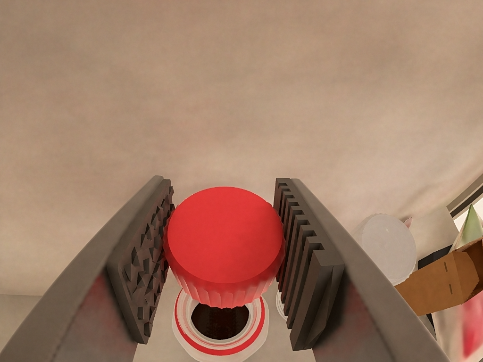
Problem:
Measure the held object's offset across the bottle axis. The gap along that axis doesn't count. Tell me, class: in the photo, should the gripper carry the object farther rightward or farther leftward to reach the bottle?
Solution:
It should carry it farther leftward.
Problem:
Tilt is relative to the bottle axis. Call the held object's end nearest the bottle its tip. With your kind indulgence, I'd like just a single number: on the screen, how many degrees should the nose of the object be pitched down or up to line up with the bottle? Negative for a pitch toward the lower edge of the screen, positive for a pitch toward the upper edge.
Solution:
+9°
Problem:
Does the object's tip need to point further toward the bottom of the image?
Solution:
No
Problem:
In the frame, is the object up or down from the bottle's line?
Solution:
It's up from the line in the frame.
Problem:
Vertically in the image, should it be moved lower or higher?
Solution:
Lower
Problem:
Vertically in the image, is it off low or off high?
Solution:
High
